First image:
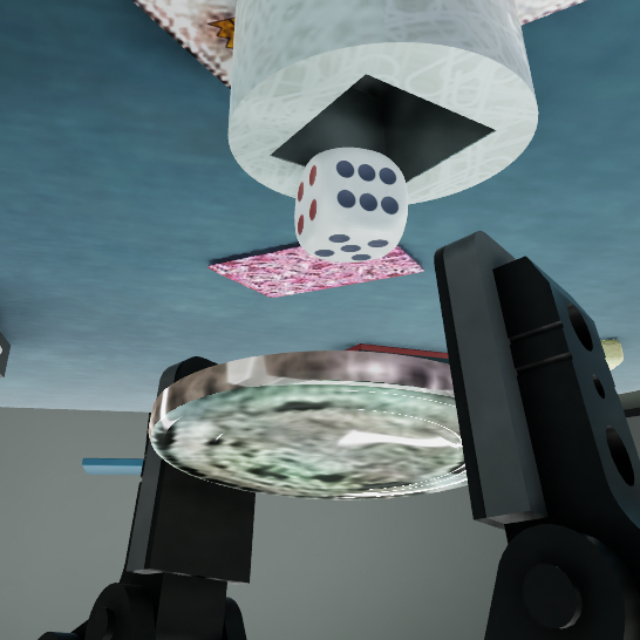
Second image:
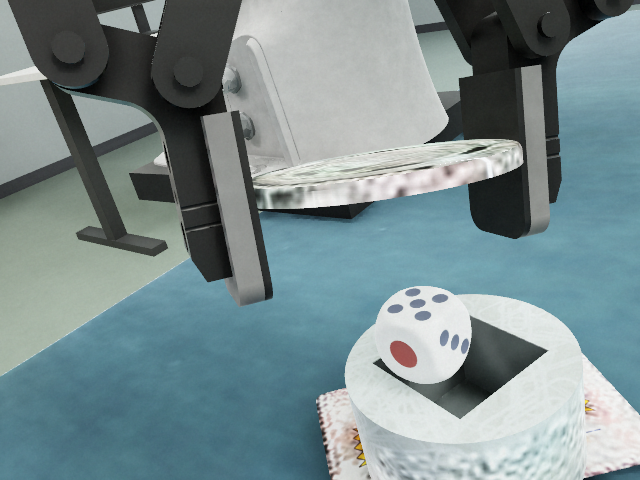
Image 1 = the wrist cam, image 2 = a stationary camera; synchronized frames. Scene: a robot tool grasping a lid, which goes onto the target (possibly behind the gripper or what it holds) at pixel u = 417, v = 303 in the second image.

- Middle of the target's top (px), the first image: x=350, y=248
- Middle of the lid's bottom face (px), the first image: x=335, y=430
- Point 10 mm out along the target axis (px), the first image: x=352, y=300
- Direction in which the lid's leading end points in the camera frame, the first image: [0.03, -0.78, 0.63]
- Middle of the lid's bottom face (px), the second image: x=378, y=178
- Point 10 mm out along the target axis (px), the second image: x=410, y=266
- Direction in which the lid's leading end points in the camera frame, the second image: [0.16, 0.97, 0.21]
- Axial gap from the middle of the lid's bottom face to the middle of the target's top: 32.1 mm
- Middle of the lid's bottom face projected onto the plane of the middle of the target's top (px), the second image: x=403, y=302
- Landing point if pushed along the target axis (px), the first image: x=331, y=248

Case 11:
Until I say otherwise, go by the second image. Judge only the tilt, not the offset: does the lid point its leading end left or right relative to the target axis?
Left

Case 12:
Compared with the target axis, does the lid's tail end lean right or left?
Right

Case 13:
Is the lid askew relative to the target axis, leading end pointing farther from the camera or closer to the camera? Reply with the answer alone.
Closer

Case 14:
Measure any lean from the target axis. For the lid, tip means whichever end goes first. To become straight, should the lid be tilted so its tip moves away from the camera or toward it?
It should be tilted so its tip moves away from the camera.

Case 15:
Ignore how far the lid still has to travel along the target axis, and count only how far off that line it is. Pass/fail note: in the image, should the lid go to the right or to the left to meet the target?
To the right

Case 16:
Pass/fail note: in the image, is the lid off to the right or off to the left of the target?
Off to the left

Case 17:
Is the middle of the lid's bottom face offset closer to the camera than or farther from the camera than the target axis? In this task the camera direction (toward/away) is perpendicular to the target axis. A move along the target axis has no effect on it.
Farther

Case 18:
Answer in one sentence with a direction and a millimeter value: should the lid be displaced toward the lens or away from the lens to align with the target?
It should be displaced 1.3 mm toward the lens.

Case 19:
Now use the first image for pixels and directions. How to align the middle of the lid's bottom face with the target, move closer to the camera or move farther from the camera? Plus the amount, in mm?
0.3 mm farther
